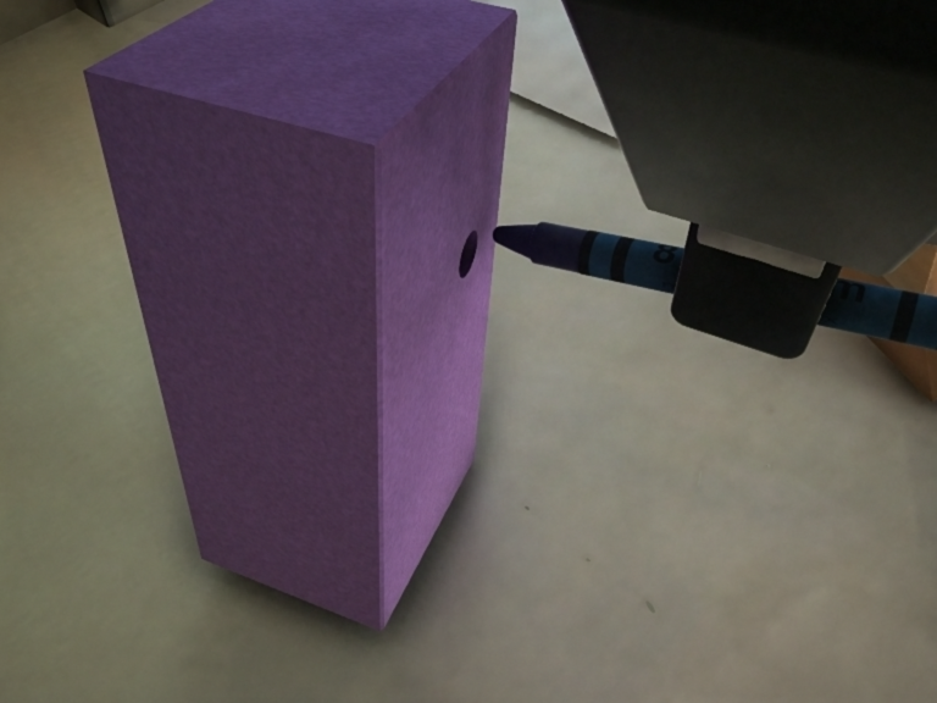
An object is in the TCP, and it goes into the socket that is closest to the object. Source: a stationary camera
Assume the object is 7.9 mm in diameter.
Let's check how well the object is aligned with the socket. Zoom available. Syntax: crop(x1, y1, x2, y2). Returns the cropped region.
crop(400, 120, 650, 370)
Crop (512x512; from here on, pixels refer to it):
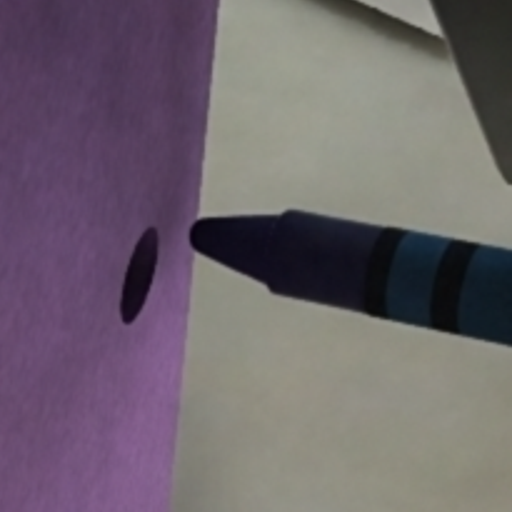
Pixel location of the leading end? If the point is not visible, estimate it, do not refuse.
[191, 233]
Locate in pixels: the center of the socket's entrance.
[139, 275]
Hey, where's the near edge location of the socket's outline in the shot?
[126, 272]
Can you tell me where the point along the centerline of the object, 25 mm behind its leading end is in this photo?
[453, 286]
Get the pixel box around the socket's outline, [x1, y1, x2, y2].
[120, 226, 158, 324]
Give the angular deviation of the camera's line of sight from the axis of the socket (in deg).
74°
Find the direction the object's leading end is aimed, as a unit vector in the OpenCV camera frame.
[-0.88, -0.24, 0.41]
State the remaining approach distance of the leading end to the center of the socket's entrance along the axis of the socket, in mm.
2.6 mm
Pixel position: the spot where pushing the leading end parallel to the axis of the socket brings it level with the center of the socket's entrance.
[164, 225]
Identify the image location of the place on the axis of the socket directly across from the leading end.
[166, 283]
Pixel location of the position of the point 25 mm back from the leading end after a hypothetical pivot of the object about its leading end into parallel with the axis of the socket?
[457, 305]
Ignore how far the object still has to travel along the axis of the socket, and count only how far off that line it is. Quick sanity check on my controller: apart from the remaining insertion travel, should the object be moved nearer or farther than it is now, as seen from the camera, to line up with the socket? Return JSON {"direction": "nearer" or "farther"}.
{"direction": "nearer"}
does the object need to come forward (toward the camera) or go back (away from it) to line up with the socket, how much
forward, 3.7 mm
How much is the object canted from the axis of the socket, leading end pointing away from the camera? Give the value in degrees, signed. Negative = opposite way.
10
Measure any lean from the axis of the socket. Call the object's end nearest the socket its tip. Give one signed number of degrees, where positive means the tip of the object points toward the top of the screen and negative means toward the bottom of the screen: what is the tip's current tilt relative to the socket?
-3
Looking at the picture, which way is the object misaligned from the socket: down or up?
Up
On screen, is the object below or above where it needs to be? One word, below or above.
above
